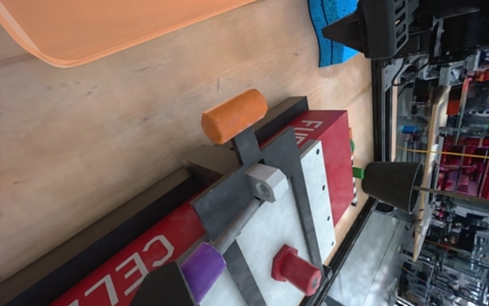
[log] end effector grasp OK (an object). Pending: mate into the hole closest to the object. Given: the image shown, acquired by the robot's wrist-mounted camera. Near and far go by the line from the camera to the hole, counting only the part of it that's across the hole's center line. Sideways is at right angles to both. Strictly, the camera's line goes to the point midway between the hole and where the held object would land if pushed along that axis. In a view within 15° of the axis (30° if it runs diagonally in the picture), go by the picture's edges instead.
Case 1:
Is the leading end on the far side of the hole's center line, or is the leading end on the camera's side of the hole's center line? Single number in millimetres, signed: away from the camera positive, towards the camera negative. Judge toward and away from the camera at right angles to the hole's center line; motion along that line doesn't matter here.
-1
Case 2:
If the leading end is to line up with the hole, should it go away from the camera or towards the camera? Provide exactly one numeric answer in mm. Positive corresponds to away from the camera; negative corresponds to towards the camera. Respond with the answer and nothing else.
+1
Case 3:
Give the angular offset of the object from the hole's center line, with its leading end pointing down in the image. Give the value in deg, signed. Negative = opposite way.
-6
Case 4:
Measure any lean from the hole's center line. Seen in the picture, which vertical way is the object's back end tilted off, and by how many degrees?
Down, 6°
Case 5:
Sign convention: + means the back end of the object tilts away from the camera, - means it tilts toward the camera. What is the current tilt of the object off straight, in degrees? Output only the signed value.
-8
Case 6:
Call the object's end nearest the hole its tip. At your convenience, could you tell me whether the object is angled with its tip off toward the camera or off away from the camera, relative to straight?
Away
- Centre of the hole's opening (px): (263, 190)
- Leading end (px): (257, 200)
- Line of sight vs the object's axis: 57 degrees
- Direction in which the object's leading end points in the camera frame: [0.58, -0.51, 0.64]
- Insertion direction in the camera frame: [0.69, -0.51, 0.51]
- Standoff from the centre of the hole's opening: 7 mm
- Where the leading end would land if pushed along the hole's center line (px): (265, 192)
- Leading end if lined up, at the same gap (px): (254, 198)
